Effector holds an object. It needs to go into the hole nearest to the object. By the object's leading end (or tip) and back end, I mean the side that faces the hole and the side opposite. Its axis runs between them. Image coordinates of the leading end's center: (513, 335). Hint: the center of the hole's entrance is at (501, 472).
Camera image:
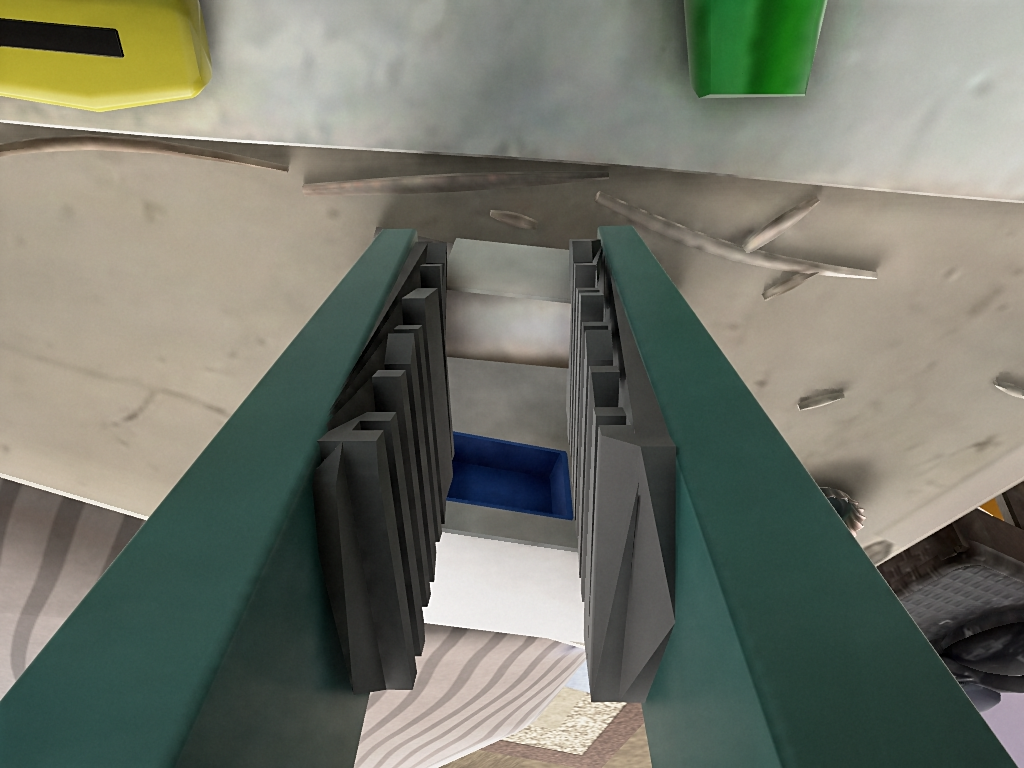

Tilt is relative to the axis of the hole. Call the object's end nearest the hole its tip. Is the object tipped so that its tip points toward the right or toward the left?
Its tip points toward the right.
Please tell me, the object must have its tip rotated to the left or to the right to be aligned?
To the left.
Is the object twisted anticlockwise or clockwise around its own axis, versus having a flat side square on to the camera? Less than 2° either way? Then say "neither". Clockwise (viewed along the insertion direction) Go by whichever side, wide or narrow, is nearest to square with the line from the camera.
Clockwise
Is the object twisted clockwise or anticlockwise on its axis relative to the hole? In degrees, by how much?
Clockwise, 8.4°
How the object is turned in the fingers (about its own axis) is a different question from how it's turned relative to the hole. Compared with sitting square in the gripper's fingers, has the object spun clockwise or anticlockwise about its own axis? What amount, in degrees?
Clockwise, 7.6°
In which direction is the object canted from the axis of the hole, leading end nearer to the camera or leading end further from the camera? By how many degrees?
Further, 5.1°
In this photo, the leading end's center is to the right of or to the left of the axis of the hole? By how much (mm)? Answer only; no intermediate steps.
Left, 5 mm
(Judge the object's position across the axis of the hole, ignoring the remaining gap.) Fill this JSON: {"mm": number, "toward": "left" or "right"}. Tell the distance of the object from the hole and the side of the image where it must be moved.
{"mm": 5, "toward": "right"}
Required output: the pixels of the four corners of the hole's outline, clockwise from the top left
(440, 431), (561, 453), (567, 516), (434, 495)
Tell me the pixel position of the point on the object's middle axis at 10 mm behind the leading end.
(514, 268)
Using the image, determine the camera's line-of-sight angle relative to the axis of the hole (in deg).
42.9°
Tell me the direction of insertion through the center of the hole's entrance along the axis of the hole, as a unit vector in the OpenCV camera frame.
[-0.26, 0.72, 0.64]
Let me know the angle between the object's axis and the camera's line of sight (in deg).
51.1°
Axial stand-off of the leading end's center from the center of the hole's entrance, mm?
26 mm
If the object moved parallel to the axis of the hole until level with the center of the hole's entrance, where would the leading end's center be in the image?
(469, 466)
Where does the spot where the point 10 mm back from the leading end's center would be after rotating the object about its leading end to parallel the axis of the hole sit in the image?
(536, 270)
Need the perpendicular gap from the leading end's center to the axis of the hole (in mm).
5 mm
